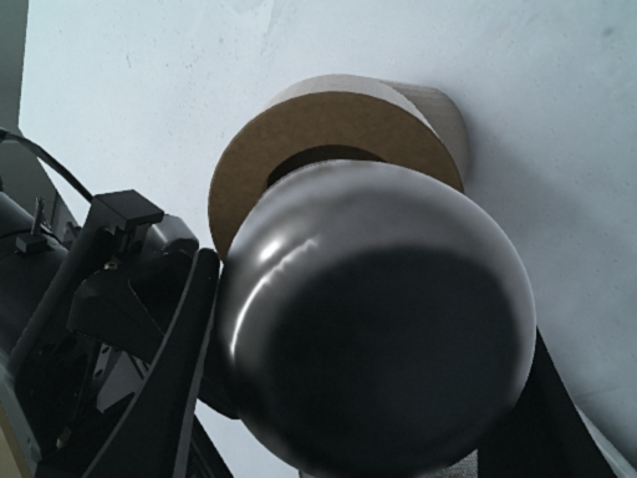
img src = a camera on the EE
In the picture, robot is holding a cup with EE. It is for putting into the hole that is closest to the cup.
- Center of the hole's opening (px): [334, 225]
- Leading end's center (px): [338, 260]
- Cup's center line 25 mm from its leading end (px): [350, 284]
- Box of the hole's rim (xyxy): [253, 145, 417, 293]
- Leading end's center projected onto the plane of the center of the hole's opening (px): [341, 205]
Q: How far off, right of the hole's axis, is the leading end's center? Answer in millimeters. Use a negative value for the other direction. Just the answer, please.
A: +2.4
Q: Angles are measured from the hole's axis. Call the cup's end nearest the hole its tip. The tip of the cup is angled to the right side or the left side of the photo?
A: It is angled to the left side.
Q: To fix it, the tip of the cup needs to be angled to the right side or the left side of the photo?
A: It needs to be angled to the right side.
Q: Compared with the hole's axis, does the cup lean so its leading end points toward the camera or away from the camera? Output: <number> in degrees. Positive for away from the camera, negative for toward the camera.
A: +13
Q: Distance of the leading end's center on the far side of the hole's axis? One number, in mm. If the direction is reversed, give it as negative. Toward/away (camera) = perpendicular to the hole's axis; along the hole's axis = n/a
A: -9.9
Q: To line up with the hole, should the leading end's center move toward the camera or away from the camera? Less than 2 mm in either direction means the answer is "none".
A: Away
